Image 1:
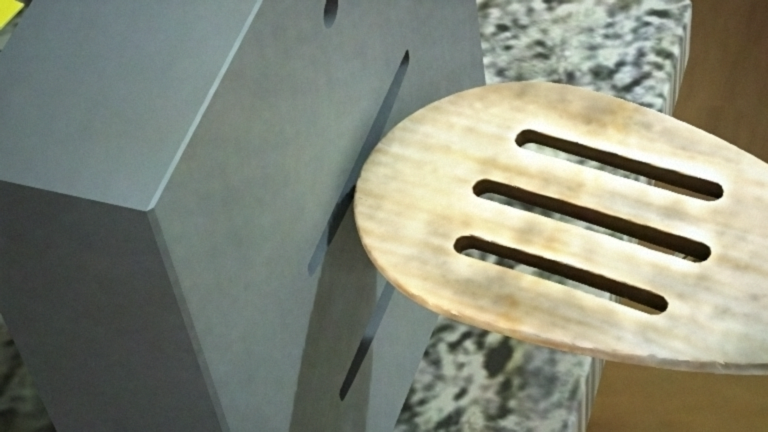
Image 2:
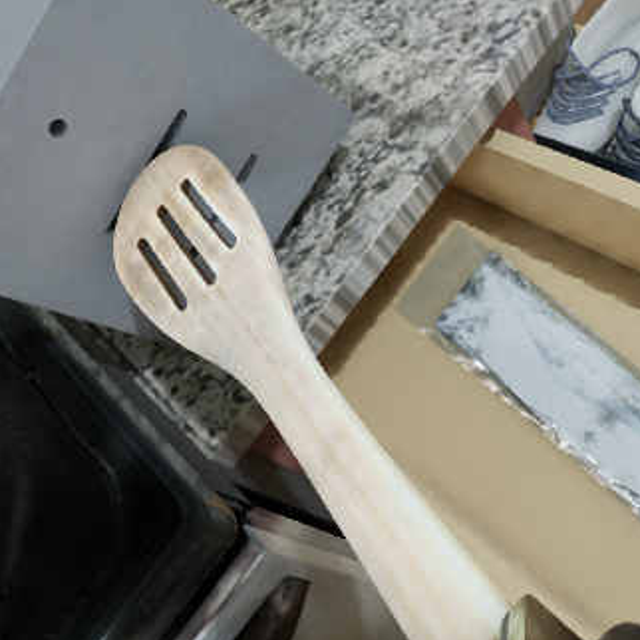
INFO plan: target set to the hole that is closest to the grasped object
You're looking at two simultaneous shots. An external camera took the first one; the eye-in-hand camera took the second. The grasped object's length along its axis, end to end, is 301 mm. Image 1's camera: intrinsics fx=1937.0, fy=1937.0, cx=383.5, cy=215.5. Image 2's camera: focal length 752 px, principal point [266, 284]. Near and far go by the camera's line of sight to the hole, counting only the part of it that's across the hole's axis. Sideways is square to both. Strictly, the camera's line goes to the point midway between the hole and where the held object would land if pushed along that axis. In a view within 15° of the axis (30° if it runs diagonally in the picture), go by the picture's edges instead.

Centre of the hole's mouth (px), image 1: [361, 163]
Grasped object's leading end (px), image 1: [369, 160]
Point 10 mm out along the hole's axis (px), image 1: [409, 173]
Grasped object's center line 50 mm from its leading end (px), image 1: [608, 227]
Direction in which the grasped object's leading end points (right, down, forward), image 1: [-0.88, -0.26, 0.41]
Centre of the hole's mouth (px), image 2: [148, 174]
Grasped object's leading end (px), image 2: [140, 178]
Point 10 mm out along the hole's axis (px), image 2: [160, 185]
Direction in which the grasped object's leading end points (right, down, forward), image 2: [-0.45, -0.59, 0.67]
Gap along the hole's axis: 3.0 mm
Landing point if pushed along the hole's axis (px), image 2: [136, 175]
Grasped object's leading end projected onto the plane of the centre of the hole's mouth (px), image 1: [354, 157]

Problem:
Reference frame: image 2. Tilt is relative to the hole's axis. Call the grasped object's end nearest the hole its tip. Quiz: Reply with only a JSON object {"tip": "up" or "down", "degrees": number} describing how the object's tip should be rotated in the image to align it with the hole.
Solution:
{"tip": "down", "degrees": 8}

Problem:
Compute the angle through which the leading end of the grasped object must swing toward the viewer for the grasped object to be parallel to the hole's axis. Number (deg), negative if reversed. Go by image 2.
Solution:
1

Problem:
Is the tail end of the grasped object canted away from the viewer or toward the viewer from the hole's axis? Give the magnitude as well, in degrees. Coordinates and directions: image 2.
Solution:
Toward, 1°

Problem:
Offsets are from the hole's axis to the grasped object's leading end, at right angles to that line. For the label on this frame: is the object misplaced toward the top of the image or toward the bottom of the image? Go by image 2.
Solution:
Bottom

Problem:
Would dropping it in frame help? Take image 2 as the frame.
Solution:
No

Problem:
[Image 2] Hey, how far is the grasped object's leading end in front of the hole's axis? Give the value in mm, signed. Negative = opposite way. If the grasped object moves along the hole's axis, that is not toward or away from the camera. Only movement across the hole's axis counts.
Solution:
3.9
